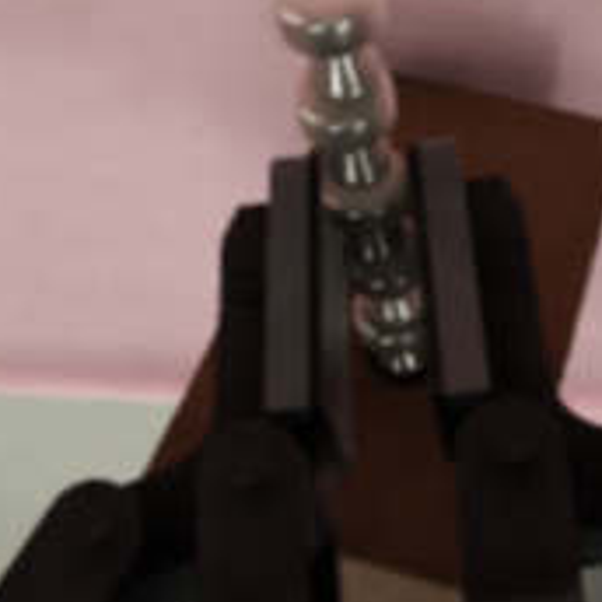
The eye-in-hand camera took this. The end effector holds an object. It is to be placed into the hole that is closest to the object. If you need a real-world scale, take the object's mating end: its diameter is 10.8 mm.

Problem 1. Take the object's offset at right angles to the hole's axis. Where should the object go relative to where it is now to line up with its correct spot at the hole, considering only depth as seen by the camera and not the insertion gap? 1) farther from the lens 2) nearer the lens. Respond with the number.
1

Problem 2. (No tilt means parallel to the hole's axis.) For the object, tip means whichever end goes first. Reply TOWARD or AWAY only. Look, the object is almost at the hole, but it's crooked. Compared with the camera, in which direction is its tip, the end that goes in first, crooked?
AWAY

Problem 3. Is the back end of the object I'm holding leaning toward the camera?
Yes.

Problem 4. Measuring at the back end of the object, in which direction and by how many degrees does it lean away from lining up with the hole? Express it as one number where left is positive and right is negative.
+7°
